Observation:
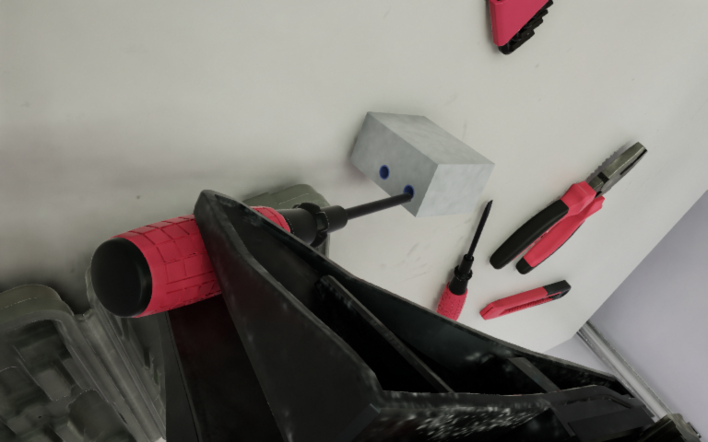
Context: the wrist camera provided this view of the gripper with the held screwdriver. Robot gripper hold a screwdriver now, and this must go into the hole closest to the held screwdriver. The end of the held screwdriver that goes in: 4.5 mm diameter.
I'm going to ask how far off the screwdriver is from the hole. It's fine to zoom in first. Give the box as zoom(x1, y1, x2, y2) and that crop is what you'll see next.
zoom(350, 130, 450, 230)
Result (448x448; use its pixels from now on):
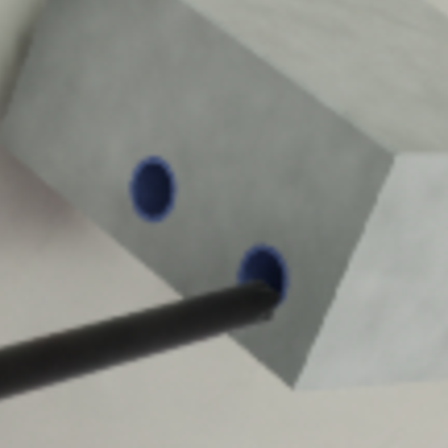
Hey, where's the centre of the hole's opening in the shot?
x=262, y=278
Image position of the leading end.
x=275, y=297
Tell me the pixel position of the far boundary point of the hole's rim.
x=242, y=279
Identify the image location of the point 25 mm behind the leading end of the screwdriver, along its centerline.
x=168, y=326
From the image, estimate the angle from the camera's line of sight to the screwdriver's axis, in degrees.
25
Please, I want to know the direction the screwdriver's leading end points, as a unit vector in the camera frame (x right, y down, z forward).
[0.49, -0.15, 0.86]
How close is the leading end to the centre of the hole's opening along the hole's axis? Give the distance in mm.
4 mm
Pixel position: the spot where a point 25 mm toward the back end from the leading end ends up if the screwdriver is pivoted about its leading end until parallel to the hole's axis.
x=96, y=306
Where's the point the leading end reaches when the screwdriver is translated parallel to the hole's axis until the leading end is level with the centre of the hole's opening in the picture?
x=303, y=295
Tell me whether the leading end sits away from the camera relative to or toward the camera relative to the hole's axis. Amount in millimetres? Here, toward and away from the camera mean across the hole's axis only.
6 mm toward
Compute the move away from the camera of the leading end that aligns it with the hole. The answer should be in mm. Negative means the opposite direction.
6
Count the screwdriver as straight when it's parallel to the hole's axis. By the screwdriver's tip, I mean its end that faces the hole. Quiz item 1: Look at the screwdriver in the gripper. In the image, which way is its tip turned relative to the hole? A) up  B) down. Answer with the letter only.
A
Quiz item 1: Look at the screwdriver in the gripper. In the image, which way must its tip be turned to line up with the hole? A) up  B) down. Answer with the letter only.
B
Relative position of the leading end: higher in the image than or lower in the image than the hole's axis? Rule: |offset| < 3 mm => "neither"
neither
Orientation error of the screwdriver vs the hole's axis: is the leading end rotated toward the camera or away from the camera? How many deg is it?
19° away
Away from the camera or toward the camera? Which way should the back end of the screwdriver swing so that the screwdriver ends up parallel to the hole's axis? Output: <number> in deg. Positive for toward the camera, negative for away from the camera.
-19
